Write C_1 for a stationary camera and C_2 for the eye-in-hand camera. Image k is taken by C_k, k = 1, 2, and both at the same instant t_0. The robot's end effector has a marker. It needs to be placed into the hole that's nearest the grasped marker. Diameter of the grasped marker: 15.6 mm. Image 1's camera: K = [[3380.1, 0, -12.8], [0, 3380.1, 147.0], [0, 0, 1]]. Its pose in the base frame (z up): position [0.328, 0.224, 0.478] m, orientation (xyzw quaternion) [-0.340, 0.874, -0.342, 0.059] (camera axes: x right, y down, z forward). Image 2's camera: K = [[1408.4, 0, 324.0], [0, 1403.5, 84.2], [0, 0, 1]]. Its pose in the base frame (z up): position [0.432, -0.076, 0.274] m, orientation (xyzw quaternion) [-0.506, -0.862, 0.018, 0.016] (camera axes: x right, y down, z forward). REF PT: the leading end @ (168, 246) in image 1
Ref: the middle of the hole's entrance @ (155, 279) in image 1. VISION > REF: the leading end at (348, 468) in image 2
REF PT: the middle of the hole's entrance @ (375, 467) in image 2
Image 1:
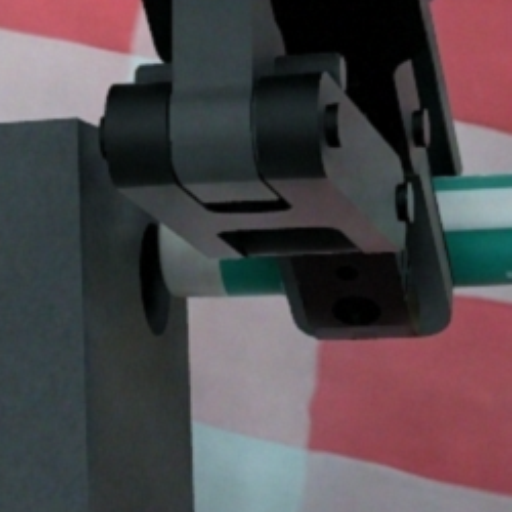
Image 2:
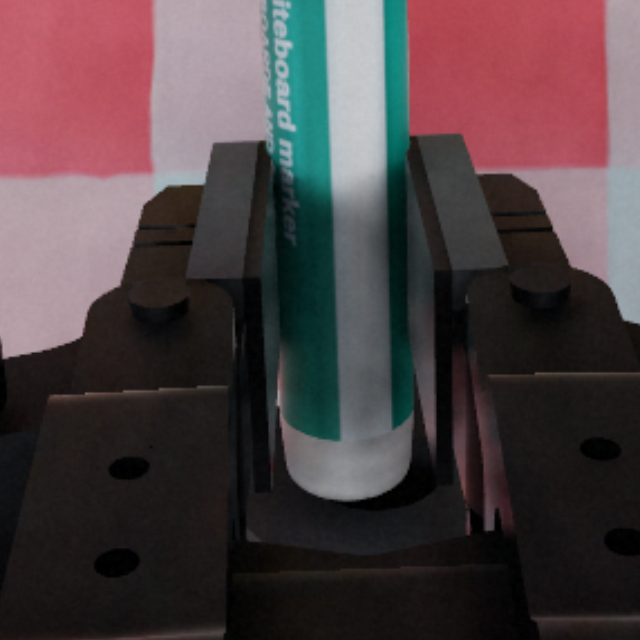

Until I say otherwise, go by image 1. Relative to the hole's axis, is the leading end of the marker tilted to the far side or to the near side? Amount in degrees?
Near side, 2°
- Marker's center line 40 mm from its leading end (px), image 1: (447, 232)
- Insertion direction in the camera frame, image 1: [-0.95, 0.07, 0.30]
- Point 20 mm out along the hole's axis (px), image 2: (373, 322)
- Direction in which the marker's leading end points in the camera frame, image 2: [0.03, 0.94, 0.33]
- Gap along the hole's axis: 2.2 mm
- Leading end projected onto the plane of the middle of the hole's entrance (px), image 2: (349, 484)
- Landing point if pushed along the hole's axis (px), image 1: (152, 247)

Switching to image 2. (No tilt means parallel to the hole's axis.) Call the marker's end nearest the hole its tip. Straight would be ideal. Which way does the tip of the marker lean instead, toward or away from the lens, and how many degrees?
Toward the lens, 2°

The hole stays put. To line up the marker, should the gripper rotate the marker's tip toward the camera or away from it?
Rotate the tip 2° away from the camera.
